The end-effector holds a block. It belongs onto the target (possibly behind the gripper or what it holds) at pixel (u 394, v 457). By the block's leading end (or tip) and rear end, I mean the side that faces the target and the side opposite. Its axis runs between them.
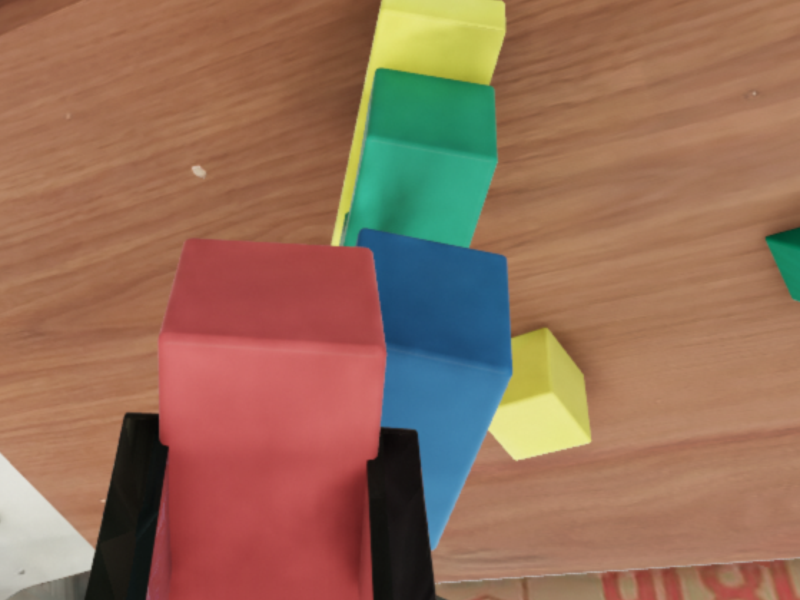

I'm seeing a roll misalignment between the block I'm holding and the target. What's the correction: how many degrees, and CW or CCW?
6° CW
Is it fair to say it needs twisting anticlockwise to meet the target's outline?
No
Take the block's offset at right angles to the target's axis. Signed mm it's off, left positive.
22.6 mm
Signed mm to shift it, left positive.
-22.6 mm
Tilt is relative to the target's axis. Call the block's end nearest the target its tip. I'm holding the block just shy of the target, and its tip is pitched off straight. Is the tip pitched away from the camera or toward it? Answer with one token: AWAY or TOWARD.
AWAY
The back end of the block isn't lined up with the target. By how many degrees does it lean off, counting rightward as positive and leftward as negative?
+6°
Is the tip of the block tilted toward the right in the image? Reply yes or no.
no
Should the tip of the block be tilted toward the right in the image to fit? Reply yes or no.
yes
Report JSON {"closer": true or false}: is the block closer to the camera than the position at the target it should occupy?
{"closer": true}
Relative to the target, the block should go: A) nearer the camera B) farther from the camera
B
